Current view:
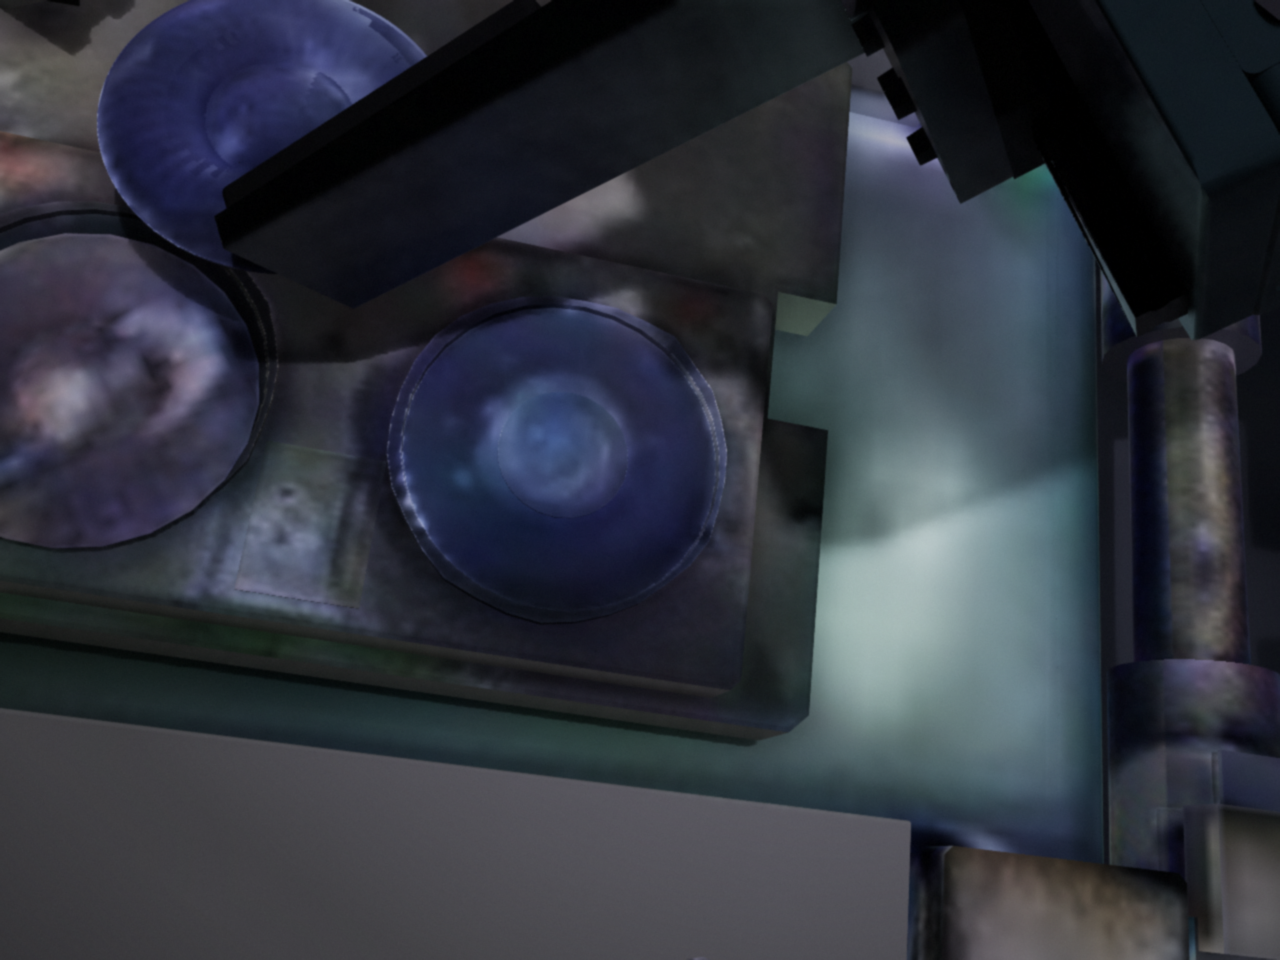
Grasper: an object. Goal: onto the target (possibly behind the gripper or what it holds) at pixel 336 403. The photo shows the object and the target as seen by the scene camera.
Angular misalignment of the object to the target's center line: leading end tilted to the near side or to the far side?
Near side

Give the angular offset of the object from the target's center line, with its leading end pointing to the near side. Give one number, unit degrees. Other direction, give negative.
5

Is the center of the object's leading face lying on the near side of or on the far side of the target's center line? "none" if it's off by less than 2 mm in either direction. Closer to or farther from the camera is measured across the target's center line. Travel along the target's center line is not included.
Far side

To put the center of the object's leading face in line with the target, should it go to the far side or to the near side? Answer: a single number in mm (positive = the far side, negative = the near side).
-32.1

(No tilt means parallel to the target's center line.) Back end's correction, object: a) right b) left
a

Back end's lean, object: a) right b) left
b

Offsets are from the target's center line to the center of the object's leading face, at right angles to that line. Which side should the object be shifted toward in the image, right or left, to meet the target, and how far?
Right, 5.7 mm

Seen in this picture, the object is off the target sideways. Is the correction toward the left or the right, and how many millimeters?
Toward the right, 5.7 mm
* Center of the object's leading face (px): (282, 123)
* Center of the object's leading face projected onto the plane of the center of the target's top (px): (287, 197)
